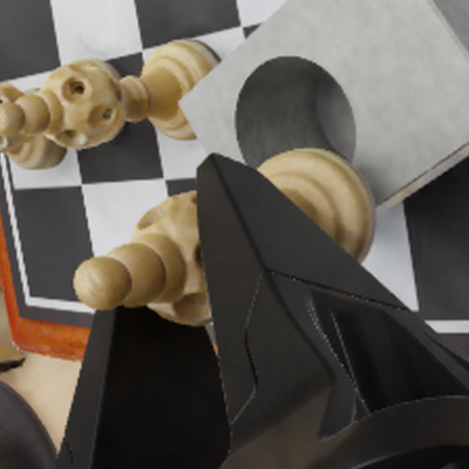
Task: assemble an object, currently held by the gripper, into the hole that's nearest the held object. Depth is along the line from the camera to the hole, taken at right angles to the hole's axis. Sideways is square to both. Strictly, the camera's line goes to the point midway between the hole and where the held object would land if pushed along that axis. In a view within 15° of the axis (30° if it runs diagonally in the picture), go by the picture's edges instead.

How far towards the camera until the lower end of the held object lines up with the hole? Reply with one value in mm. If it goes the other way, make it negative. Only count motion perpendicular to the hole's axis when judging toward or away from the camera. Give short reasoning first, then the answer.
Leading end at [317, 214], hole at [292, 129]
Gap along the axis ≈ 3.7 mm
Pushed straight in, it lands at [327, 210]
Its miss has a component of 4.8 px towards the camera
Scale that way ≈ 3.9 px/mm
Offset = 4.8 / 3.9 = 1.2 mm
Answer: -1.2
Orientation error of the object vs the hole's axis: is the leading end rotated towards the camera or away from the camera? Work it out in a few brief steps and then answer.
Leading end at [317, 214]
50 mm back along its center line: [164, 270]
If it were straight, that would be at [139, 290]
The difference has a component of 27.9 px towards the camera
At about 4.23 px/mm, that's 27.9 / 4.23 = 6.6 mm
Its rear end leans asin(6.6 / 50) = 8° that way, so its leading end points away from the camera
Answer: Away
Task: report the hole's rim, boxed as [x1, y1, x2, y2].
[234, 55, 356, 200]
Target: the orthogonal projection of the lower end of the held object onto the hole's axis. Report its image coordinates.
[281, 132]
